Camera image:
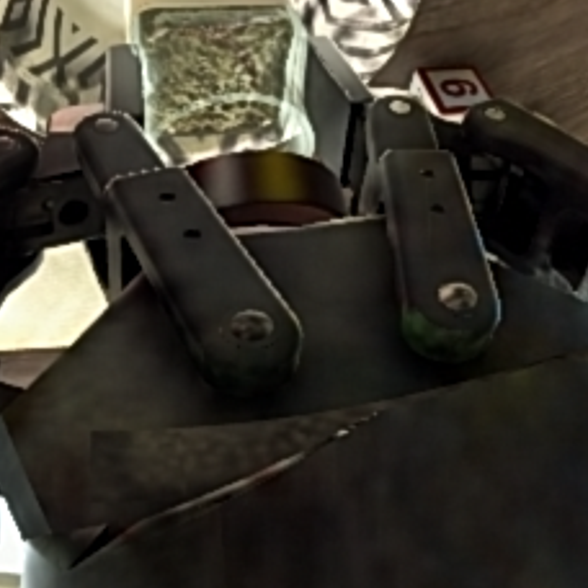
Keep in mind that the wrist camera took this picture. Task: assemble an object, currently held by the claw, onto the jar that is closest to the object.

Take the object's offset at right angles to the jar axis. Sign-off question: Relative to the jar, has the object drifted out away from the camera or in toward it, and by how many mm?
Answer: Out away from the camera, 3.1 mm
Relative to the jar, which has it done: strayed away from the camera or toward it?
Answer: away
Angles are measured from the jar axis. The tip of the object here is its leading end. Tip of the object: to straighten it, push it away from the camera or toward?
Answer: Away
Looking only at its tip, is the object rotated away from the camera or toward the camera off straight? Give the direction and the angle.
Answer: Toward the camera, 4°
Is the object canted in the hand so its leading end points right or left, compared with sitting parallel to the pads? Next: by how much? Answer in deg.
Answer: Can't tell exactly from this view: somewhere between 18° left and 30° right. A closer look or another angle would help.
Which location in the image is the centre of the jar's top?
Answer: x=228, y=158
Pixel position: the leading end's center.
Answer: x=240, y=216
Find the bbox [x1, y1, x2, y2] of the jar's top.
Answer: [142, 93, 315, 213]
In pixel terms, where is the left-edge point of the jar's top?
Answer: x=142, y=174
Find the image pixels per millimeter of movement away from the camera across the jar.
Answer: 3.1
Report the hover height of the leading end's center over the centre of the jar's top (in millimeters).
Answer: 14.3 mm
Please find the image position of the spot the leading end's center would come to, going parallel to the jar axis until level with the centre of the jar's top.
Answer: x=231, y=167
